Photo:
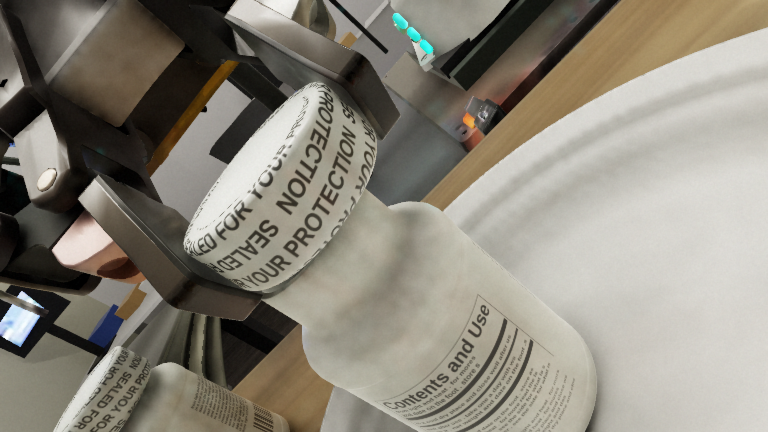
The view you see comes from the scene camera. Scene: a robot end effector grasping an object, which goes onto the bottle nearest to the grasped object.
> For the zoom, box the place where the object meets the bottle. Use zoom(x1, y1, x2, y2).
zoom(160, 60, 470, 370)
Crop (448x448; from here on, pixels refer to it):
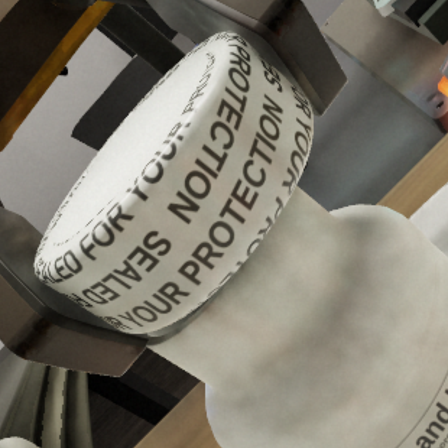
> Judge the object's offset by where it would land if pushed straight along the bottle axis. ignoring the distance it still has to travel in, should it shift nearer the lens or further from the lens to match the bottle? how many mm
further from the lens, 7 mm
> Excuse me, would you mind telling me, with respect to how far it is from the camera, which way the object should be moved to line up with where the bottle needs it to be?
Farther from the camera
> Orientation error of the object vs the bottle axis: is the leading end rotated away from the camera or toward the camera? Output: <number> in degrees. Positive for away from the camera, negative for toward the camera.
2
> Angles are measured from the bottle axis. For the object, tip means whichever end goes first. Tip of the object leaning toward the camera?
No
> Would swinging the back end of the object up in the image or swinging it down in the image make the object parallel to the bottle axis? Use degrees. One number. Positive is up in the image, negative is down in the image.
0
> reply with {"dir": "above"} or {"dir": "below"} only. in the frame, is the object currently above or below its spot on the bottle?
{"dir": "above"}
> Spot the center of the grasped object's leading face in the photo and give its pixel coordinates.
x=219, y=214
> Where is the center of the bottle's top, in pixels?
x=205, y=250
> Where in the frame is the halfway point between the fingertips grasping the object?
x=212, y=209
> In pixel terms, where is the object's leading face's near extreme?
x=266, y=243
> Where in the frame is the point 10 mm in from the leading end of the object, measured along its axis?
x=161, y=170
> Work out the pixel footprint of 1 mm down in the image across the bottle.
6.8
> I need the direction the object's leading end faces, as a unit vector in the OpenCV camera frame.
[0.69, 0.58, 0.43]
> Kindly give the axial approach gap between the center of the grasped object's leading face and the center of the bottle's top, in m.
0.004
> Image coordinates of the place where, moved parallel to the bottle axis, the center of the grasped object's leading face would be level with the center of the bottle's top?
x=238, y=229
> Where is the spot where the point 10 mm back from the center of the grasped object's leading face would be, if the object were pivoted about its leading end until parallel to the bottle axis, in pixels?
x=160, y=170
